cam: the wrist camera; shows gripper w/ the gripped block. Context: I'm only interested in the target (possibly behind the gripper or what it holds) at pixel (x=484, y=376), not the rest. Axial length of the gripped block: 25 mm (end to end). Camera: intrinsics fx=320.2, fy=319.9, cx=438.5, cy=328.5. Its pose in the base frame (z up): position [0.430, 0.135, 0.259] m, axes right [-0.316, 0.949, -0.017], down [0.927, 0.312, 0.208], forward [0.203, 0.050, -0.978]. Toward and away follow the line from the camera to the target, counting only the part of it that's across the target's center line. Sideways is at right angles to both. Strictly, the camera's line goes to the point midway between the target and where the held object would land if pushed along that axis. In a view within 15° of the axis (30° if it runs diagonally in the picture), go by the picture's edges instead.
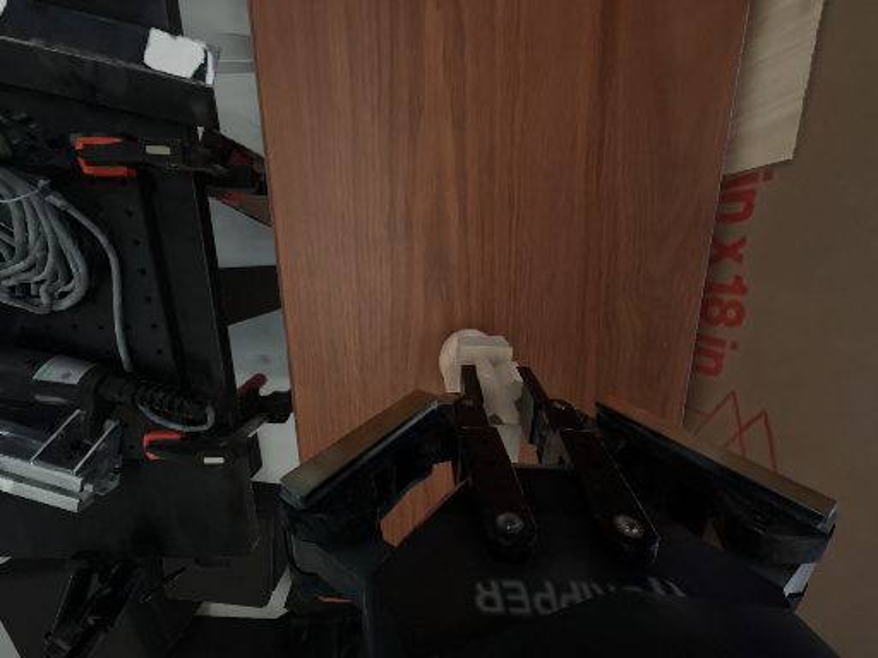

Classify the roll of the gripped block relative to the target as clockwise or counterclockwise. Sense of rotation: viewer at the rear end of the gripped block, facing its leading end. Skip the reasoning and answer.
clockwise
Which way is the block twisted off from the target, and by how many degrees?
Clockwise, 6°
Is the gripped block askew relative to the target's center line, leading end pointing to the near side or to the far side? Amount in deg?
near side, 4 deg
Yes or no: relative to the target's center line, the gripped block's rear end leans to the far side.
yes
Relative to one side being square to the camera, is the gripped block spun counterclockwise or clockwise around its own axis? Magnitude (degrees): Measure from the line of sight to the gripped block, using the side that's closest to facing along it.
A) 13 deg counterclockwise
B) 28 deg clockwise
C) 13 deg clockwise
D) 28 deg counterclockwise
B
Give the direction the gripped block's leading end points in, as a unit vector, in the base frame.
[-0.07, -0.02, -1.00]
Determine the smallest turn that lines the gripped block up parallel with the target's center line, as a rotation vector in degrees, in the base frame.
[1, -4, 0]
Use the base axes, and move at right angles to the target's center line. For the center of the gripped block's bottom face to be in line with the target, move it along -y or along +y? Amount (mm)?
-y, 2.7 mm
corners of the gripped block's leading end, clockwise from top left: [473, 355], [517, 361], [508, 401], [465, 395]
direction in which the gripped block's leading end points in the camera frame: [0.02, -0.28, 0.96]
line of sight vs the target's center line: 21 deg
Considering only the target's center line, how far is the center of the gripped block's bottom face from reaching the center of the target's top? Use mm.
Unclear from this far: probably 0 to 10 mm. A closer look would settle it.
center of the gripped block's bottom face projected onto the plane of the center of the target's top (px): [489, 375]
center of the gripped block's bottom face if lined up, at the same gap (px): [485, 379]
